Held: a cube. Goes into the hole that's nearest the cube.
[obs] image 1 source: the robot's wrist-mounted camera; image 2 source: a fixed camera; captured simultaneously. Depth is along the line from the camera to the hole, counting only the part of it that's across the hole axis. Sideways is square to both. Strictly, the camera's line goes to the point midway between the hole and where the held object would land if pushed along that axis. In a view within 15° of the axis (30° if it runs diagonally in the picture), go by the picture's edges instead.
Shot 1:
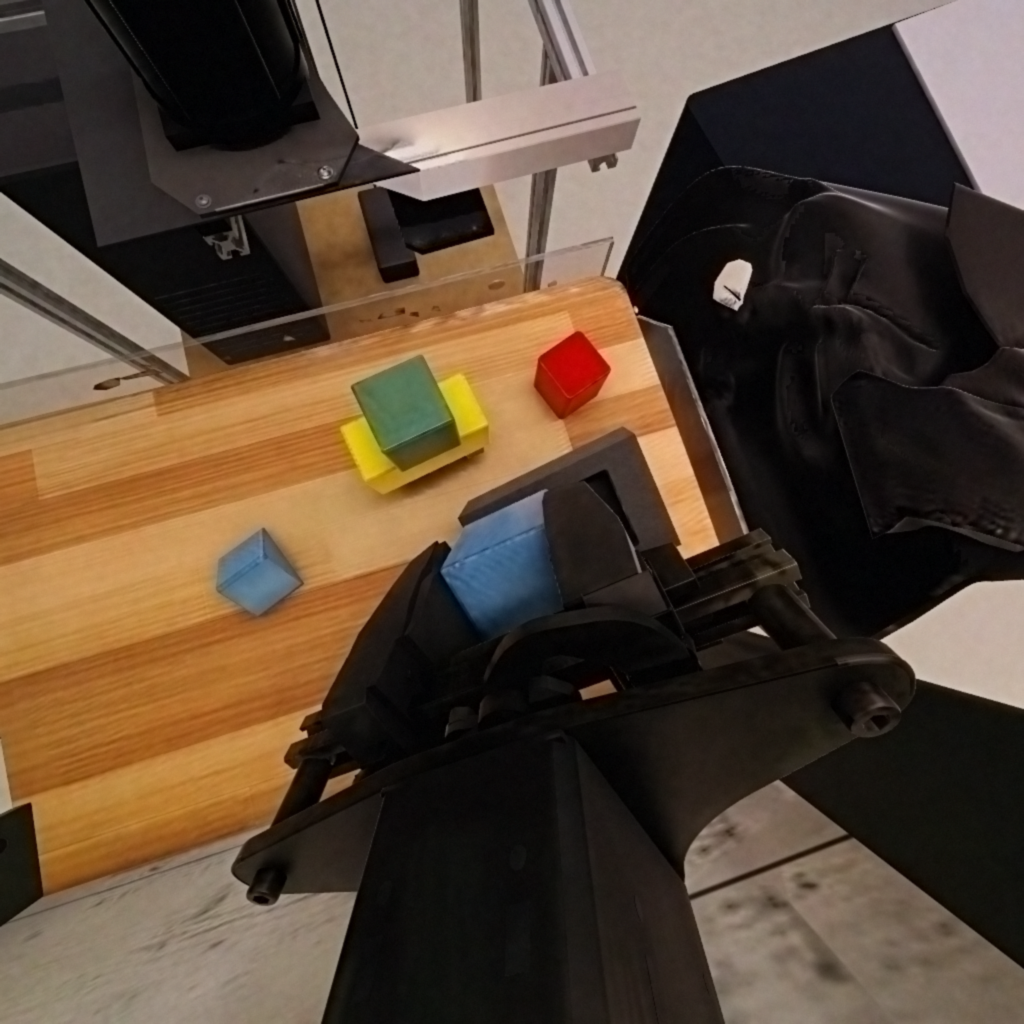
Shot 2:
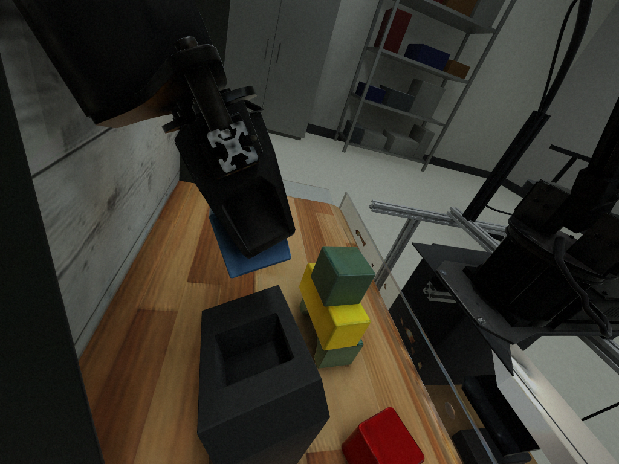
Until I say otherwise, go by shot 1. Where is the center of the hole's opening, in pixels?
(583, 525)

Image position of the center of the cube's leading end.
(525, 546)

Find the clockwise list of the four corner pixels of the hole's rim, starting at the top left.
(524, 506), (606, 468), (640, 544), (561, 577)

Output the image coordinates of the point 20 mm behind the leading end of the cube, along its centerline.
(520, 577)

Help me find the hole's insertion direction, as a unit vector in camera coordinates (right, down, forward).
[0.08, -0.31, 0.95]

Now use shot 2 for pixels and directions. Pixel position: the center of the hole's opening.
(251, 345)

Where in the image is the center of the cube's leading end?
(257, 257)

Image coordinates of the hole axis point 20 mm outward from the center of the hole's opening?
(240, 313)

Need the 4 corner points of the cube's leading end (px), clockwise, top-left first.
(227, 254), (278, 239), (292, 260), (230, 280)

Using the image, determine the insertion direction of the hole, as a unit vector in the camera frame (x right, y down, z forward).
[0.17, 0.90, 0.40]

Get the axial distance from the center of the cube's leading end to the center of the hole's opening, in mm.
36.7

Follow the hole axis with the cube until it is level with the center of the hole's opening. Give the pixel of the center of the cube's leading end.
(273, 314)

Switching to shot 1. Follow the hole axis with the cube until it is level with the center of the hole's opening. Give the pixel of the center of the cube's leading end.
(529, 510)

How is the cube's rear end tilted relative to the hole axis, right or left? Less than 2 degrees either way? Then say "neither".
neither

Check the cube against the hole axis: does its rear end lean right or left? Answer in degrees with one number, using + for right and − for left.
-1

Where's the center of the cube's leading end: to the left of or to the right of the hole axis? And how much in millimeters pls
20.6 mm left

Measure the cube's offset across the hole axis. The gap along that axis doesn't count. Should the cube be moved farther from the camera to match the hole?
Yes

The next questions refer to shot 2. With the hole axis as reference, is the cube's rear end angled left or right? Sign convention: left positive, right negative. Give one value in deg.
0
